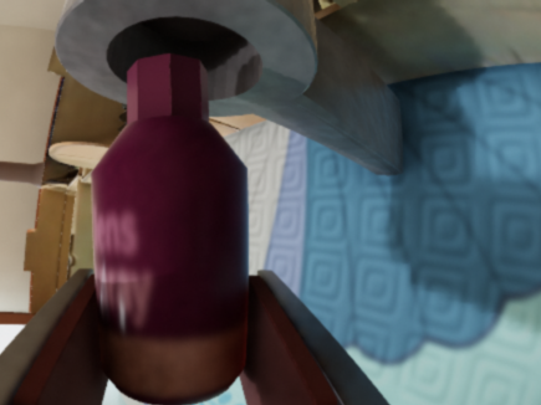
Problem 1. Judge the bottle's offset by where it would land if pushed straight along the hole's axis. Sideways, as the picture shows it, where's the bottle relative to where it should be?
Too far left
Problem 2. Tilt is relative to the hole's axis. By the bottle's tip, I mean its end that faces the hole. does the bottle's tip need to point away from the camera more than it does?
yes
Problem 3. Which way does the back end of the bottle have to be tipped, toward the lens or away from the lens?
Toward the lens
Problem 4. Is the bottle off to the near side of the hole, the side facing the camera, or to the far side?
near
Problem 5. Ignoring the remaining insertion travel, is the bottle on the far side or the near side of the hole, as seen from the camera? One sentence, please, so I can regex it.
It is on the near side.
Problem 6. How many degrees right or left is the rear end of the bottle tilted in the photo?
8° right.
